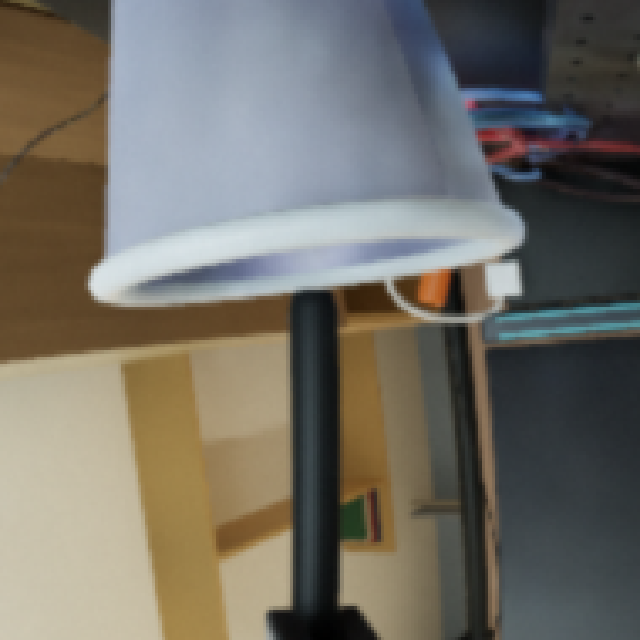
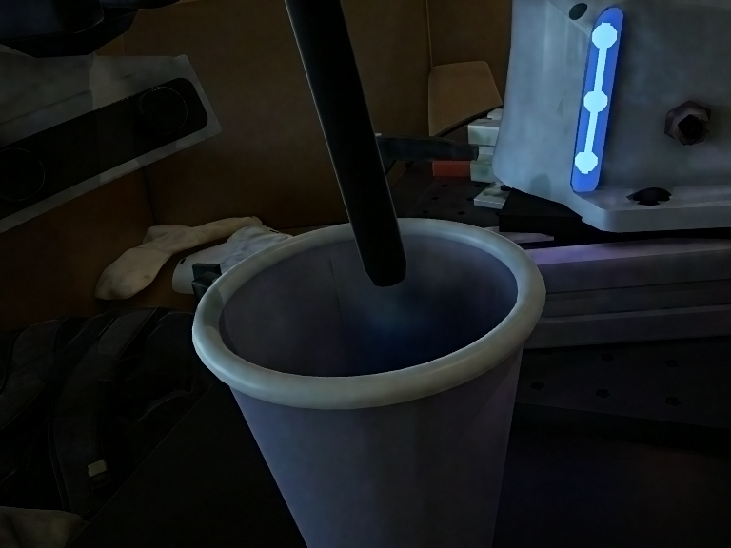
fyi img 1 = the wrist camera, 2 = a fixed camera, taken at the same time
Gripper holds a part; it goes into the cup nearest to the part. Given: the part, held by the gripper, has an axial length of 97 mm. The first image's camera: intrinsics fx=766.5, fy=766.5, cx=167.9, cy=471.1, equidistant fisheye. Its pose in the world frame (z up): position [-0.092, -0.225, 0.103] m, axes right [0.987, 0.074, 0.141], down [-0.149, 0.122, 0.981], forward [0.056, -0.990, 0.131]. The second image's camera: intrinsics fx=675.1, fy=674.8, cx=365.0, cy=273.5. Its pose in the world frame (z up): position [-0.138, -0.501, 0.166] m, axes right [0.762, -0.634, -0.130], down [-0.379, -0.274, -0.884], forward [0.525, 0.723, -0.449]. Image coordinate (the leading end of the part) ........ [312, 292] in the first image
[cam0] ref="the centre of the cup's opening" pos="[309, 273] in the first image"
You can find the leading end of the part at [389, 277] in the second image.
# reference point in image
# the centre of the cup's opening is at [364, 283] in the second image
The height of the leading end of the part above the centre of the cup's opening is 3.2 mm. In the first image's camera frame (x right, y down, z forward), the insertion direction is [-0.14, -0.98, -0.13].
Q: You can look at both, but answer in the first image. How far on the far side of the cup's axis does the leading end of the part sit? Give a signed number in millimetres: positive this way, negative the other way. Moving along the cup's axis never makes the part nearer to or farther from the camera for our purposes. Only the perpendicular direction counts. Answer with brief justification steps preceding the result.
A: The first image: leading end at [312, 292], cup at [309, 273]
The second image: leading end at [389, 277], cup at [364, 283]
Let g be the gap along the axis, d the offset away from the first image's camera, and s the offset to the right in the first image
s ≈ 0.0 mm
In the first image it looks 4.0 mm out along the axis: 1.0 g + 0.1 d = 4.0
In the second image it looks 6.2 mm across the axis (right is positive): 0.78 d + 0.62 s = 6.2
Solving: g = 3.2 mm, d = 7.9 mm
Final answer: 7.9
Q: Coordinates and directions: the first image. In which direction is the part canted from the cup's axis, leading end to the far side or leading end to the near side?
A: Far side
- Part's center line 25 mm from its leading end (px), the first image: [315, 408]
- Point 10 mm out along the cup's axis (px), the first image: [316, 322]
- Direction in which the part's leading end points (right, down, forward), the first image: [-0.02, -1.00, -0.08]
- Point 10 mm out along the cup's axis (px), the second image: [359, 247]
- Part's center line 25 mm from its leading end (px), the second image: [364, 185]
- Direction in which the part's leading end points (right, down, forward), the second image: [0.25, 0.84, 0.48]
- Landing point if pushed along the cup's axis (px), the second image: [390, 288]
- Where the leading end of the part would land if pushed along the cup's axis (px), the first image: [310, 277]
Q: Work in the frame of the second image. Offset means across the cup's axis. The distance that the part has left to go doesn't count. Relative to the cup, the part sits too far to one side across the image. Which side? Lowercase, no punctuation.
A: right
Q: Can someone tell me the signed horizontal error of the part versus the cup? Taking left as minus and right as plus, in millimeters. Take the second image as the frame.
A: +6.3 mm
